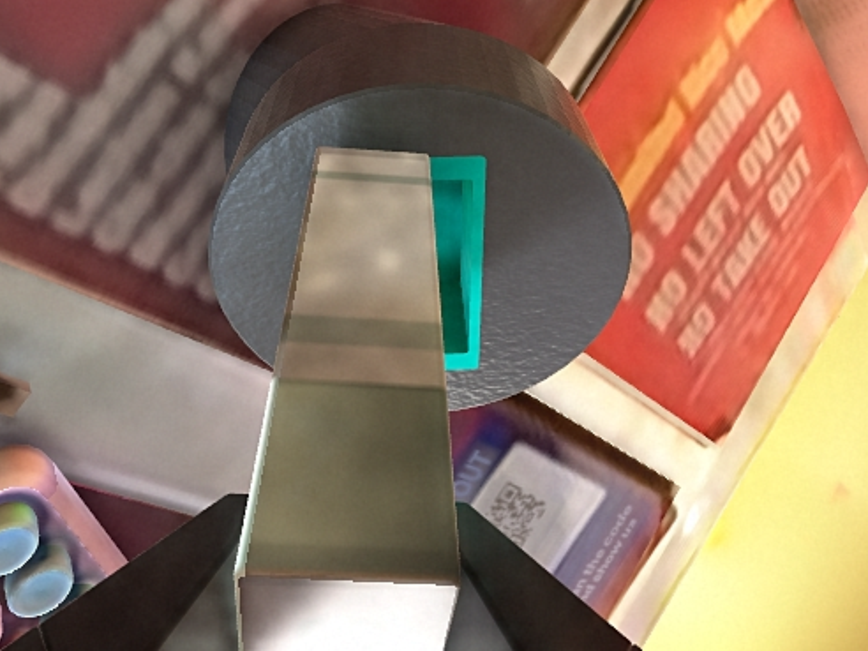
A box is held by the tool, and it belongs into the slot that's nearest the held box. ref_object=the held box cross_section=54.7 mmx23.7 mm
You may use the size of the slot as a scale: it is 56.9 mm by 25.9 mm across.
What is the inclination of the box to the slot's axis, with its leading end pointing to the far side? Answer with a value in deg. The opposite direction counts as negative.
0
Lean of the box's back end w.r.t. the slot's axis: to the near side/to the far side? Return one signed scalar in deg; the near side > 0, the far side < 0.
0
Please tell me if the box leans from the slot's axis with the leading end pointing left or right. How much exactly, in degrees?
0 degrees
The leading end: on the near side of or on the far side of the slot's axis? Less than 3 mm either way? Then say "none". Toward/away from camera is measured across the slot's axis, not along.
near side
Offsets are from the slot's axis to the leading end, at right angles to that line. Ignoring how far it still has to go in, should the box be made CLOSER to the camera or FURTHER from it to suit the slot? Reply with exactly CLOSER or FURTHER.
FURTHER
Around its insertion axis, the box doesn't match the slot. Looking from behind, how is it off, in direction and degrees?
Clockwise by 7°
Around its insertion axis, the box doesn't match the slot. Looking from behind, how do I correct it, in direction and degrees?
Counter-clockwise by 7°
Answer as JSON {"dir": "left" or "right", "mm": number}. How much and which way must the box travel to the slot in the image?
{"dir": "right", "mm": 13.0}
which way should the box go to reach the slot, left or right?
right
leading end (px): (365, 251)
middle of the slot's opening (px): (419, 274)
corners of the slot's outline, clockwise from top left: (361, 182), (473, 179), (468, 353), (374, 355)
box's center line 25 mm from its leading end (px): (360, 333)
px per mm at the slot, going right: 4.0
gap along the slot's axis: 10.9 mm
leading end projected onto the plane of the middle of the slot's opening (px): (367, 223)
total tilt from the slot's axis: 0 degrees
